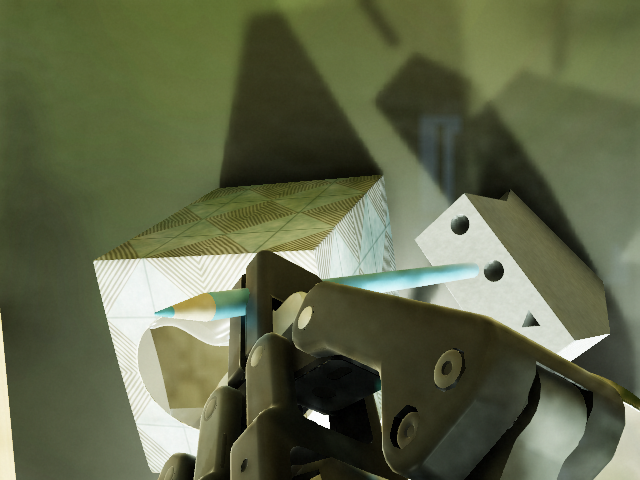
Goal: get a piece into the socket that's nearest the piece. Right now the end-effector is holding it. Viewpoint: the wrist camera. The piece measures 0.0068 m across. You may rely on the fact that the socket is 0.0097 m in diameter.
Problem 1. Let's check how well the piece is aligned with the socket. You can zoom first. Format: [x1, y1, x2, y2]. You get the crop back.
[420, 220, 530, 330]
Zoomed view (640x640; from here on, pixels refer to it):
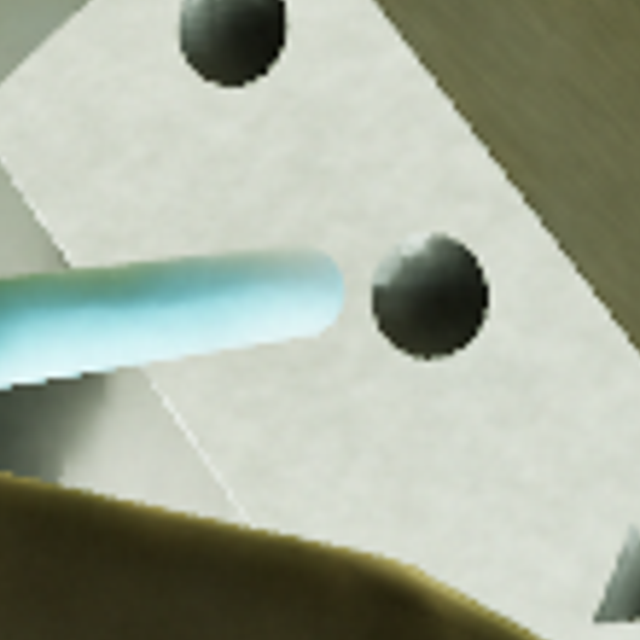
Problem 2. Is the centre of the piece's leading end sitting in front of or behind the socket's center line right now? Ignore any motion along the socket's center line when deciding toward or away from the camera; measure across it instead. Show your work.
Leading end at [306, 288], socket at [429, 296]
Gap along the axis ≈ 15.8 mm
Pushed straight in, it lands at [402, 290]
Its miss has a component of 26.7 px away from the viewer
Scale that way ≈ 12.28 px/mm
Offset = 26.7 / 12.28 = 2.2 mm
So: Behind
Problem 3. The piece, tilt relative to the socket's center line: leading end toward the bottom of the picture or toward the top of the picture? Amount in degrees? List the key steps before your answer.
Leading end at [306, 288]
30 mm back along its center line: [126, 314]
If it were straight, that would be at [99, 285]
The difference has a component of 28.2 px toward the bottom of the picture
At about 14.93 px/mm, that's 28.2 / 14.93 = 1.9 mm
Its rear end leans asin(1.9 / 30) = 4° that way, so its leading end points toward the top of the picture
So: Up, 4°
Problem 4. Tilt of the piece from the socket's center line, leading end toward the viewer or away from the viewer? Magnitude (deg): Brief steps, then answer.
If it were straight, the piece would be seen about 27° from end-on
It's seen about 23° from end-on
Its rear end leans 27 - 23 = 4° toward the viewer, so its leading end points away from the viewer
So: Away, 4°
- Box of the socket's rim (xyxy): [370, 232, 489, 359]
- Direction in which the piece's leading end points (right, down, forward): [0.58, -0.02, 0.81]
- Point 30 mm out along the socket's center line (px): [240, 293]
